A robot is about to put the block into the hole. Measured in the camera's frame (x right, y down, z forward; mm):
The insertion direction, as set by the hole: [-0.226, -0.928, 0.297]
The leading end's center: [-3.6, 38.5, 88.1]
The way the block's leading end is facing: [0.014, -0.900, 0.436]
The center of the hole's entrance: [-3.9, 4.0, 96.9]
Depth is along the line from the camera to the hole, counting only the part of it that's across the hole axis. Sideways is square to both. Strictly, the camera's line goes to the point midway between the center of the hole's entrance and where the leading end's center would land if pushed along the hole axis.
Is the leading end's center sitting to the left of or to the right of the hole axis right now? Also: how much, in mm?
Left, 8 mm
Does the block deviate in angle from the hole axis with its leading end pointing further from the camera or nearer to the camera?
Further
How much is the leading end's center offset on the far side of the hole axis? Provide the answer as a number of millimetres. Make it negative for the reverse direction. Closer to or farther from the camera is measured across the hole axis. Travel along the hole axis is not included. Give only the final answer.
2
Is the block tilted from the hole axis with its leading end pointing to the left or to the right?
Right
